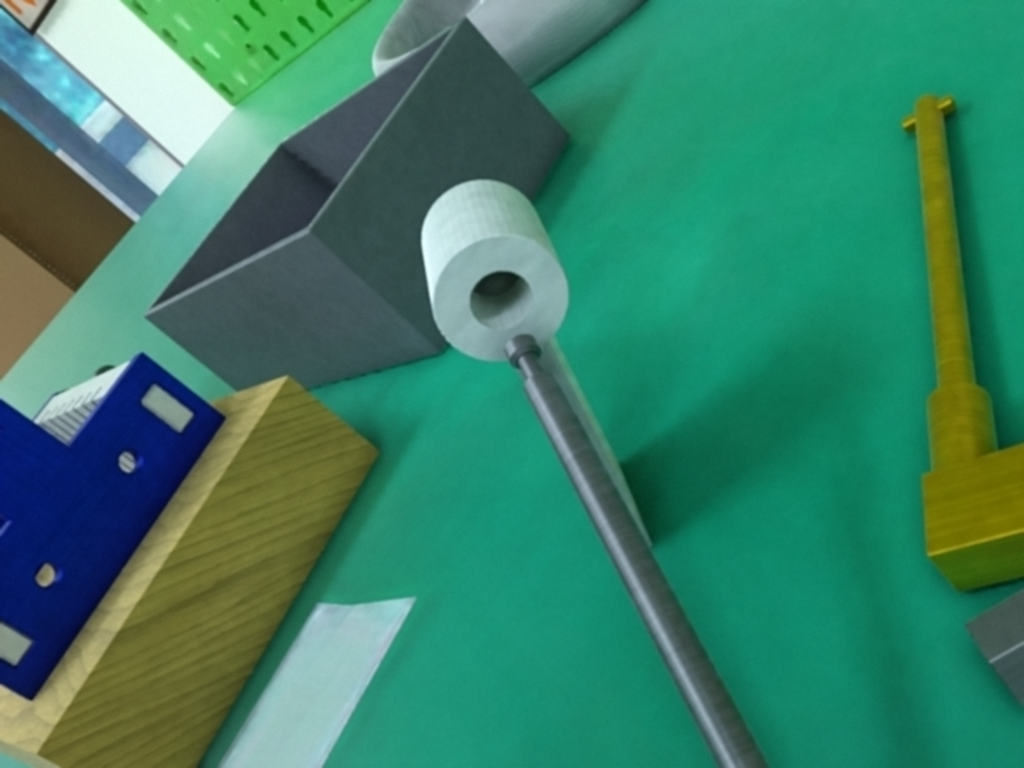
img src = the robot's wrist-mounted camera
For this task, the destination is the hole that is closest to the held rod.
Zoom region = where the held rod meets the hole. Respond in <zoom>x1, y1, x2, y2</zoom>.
<zoom>370, 230, 670, 530</zoom>
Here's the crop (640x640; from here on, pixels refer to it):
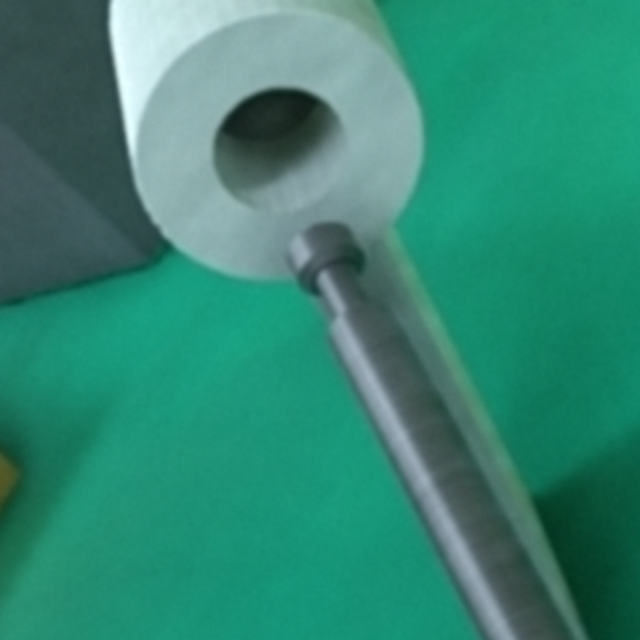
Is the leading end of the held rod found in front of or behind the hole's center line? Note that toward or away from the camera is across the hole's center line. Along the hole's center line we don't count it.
Behind
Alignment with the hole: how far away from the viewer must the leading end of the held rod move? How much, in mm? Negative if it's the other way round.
-7
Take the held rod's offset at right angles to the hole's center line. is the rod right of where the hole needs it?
yes
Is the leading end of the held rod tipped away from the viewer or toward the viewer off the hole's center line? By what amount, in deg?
Toward, 22°
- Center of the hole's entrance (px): x=280, y=150
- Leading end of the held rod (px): x=317, y=242
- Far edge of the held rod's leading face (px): x=322, y=265
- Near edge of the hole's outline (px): x=261, y=90
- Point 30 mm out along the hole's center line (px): x=332, y=318
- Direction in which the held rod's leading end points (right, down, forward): [-0.35, -0.70, 0.63]
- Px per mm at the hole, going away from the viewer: 11.1
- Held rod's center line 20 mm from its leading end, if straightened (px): x=353, y=357
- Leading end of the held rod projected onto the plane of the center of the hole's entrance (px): x=311, y=225
